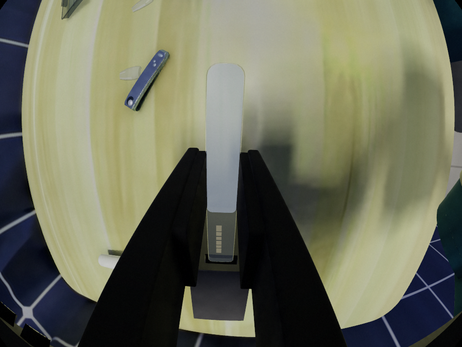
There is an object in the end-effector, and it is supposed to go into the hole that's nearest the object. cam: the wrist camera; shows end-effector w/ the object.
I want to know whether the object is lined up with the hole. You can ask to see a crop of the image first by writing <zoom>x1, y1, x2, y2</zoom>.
<zoom>160, 170, 270, 280</zoom>
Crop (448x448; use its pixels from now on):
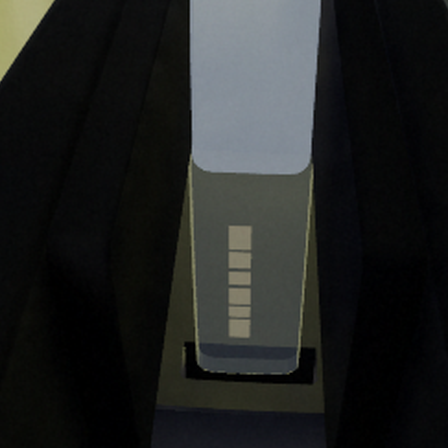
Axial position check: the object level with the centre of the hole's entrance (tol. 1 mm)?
Yes
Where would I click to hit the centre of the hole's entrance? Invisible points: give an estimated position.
(249, 363)
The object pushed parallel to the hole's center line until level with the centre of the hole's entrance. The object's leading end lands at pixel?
(247, 370)
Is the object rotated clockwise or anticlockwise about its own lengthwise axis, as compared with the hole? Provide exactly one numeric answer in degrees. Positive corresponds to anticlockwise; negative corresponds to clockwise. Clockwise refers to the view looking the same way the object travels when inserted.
1
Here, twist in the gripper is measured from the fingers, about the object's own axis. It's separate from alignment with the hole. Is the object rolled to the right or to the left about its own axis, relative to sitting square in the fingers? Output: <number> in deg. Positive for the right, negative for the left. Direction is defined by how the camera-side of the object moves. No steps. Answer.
0
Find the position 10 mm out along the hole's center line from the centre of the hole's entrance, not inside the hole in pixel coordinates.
(251, 301)
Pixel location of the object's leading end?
(247, 366)
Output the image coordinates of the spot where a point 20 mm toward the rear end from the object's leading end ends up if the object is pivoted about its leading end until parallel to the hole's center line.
(252, 234)
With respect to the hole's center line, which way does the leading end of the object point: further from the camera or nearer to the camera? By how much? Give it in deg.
11° further
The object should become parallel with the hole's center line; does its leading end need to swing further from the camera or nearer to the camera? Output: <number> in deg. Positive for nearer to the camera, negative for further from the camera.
11
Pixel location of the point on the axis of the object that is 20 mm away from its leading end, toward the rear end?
(249, 253)
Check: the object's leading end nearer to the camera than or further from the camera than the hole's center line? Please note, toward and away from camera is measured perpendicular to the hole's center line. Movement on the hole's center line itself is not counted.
Nearer
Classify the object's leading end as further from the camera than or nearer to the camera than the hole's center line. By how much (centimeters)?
0.16 cm nearer
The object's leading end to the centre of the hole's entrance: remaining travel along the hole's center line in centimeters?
0.07 cm
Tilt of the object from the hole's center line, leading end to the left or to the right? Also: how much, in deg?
1° right
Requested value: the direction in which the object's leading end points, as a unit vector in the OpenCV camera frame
[-0.04, 0.91, 0.42]
